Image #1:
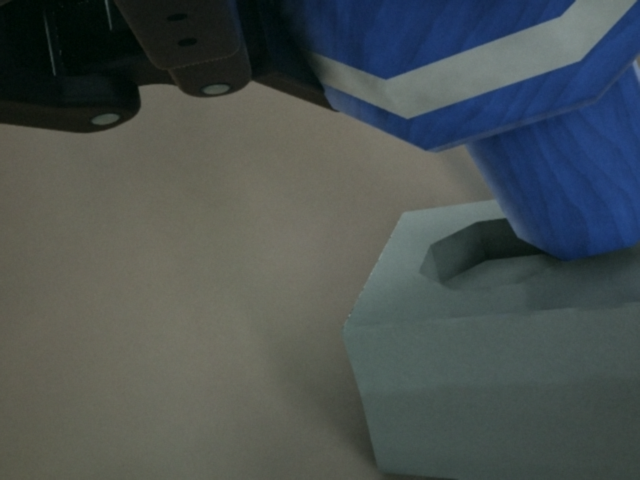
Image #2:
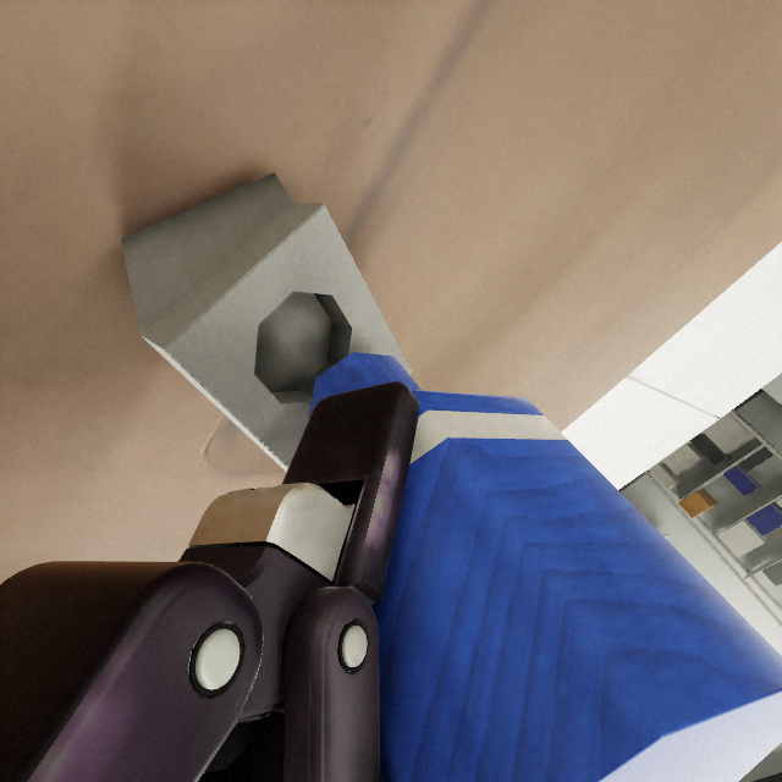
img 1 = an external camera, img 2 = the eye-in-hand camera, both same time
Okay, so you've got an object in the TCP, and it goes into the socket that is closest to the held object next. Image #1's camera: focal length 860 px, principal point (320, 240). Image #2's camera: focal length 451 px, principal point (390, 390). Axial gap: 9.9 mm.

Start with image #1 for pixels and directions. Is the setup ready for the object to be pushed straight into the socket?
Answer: No. Tilt the object's back end 11° to the right and 23° further from the camera, pivoting on its leading end. Move the object 22.9 mm to the left and 2.2 mm further from the camera. Then push it straight in.
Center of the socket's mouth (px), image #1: (496, 250)
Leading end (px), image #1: (591, 194)
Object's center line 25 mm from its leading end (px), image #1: (555, 115)
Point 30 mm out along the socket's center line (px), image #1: (468, 129)
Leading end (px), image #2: (361, 400)
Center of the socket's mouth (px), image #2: (306, 349)
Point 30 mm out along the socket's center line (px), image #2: (371, 375)
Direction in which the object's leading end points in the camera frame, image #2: [-0.33, -0.48, 0.81]
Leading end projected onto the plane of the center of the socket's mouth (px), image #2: (343, 391)
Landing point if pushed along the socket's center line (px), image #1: (599, 234)

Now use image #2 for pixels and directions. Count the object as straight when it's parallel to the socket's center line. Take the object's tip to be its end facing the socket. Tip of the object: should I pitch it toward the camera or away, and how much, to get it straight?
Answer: Toward, 18°
